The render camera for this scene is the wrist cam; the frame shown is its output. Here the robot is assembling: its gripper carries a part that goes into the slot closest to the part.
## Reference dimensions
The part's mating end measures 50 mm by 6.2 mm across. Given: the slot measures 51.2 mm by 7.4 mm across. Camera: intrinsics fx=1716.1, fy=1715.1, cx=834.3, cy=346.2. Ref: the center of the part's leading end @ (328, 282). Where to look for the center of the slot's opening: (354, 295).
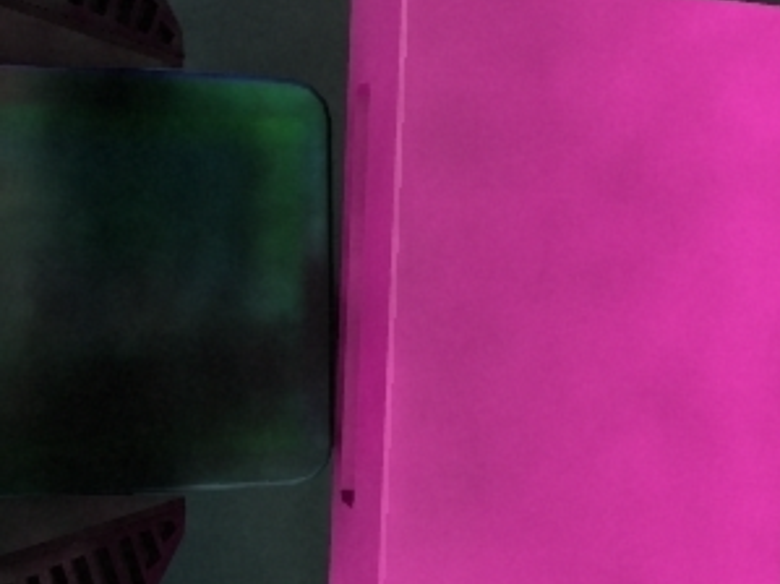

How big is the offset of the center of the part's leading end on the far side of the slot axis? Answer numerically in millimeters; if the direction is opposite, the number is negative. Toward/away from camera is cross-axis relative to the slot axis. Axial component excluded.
8.8
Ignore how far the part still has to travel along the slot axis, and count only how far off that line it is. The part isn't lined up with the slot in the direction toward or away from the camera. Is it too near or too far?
Too far
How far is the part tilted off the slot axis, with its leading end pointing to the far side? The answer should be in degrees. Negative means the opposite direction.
1
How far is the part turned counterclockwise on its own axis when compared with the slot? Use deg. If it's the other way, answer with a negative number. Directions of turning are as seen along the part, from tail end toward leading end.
3
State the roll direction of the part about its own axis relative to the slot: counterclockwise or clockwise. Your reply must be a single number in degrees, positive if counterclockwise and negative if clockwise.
3
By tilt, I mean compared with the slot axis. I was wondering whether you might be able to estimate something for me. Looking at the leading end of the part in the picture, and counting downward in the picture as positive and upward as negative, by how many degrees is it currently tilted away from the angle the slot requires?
-2°
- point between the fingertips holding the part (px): (77, 282)
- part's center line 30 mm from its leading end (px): (67, 281)
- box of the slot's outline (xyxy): [339, 82, 370, 509]
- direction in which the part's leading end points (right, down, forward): [0.87, -0.01, 0.49]
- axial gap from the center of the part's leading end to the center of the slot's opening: 1.3 mm
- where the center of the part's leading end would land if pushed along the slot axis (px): (339, 283)
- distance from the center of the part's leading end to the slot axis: 8.9 mm
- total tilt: 2°
